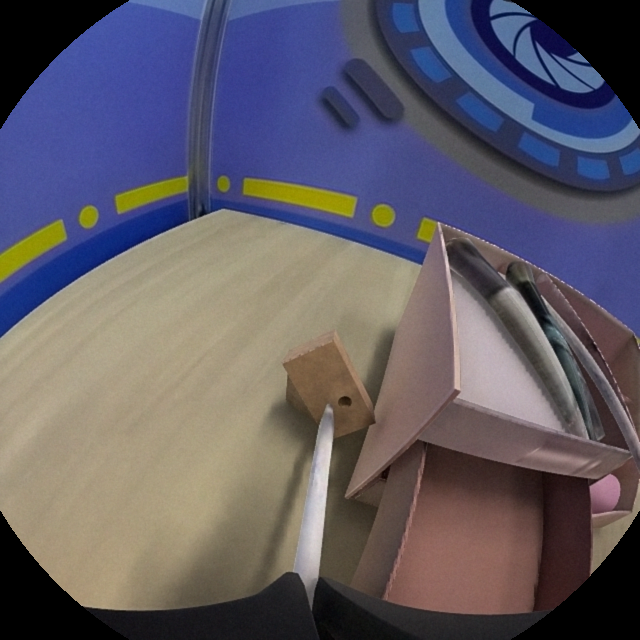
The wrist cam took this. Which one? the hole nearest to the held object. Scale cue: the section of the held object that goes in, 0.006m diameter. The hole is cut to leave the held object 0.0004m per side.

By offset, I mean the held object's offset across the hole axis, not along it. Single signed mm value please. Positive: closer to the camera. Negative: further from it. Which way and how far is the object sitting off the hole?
-2.3
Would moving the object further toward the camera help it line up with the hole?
Yes
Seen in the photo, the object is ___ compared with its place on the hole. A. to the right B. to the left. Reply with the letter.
B
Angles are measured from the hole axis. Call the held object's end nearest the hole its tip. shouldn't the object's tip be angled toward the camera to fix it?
no
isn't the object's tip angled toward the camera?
yes
